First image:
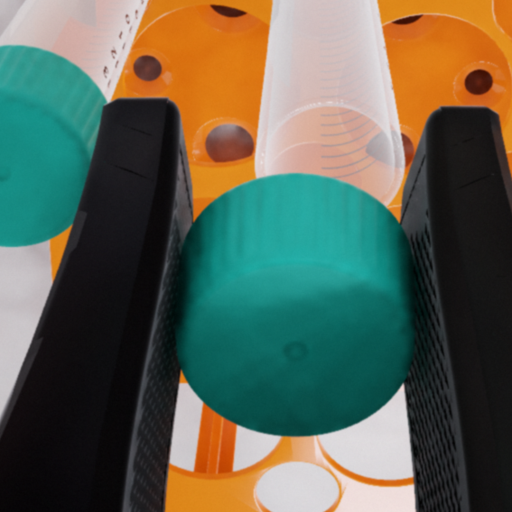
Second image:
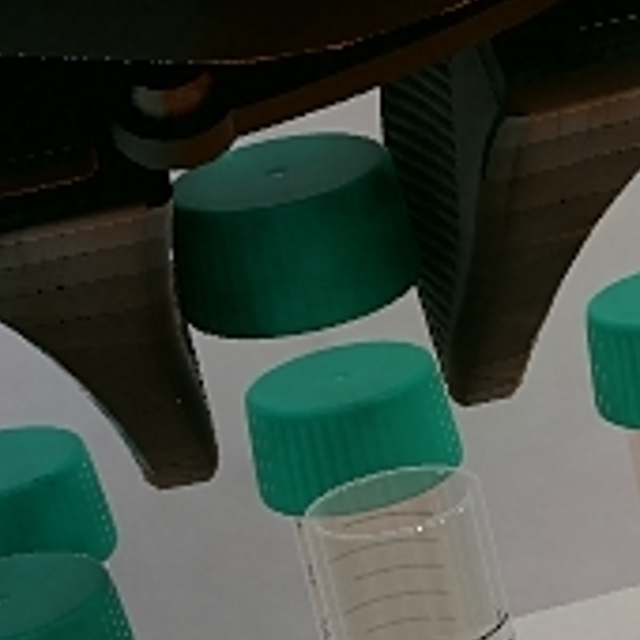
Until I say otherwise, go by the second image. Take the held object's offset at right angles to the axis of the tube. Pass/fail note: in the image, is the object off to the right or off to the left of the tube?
Off to the left
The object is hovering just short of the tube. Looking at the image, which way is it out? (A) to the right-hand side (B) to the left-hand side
B
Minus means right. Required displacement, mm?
-3.4 mm
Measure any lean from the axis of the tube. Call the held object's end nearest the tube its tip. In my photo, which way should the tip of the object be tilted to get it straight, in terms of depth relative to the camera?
Toward the camera
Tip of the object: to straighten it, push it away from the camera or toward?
Toward
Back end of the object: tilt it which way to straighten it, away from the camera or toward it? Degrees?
Away from the camera, 3°
